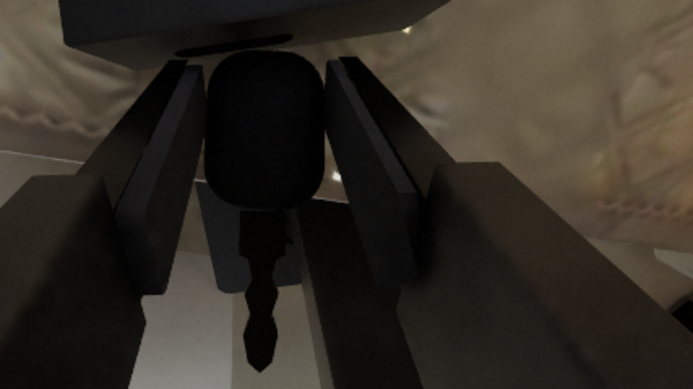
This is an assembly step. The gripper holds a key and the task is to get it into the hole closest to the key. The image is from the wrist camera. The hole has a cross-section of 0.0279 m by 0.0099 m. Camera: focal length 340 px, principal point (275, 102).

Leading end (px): (267, 52)
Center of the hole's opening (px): (234, 46)
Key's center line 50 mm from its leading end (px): (261, 277)
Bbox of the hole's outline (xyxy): [174, 34, 293, 57]
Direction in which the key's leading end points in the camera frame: [0.02, -0.99, 0.14]
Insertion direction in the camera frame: [-0.16, -0.99, 0.04]
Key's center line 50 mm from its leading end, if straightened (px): (301, 265)
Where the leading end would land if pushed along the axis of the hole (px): (265, 41)
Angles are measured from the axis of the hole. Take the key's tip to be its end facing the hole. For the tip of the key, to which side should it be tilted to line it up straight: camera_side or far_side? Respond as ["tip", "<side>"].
["tip", "camera_side"]
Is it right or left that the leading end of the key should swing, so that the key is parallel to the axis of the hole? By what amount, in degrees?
Left, 11°
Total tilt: 12°
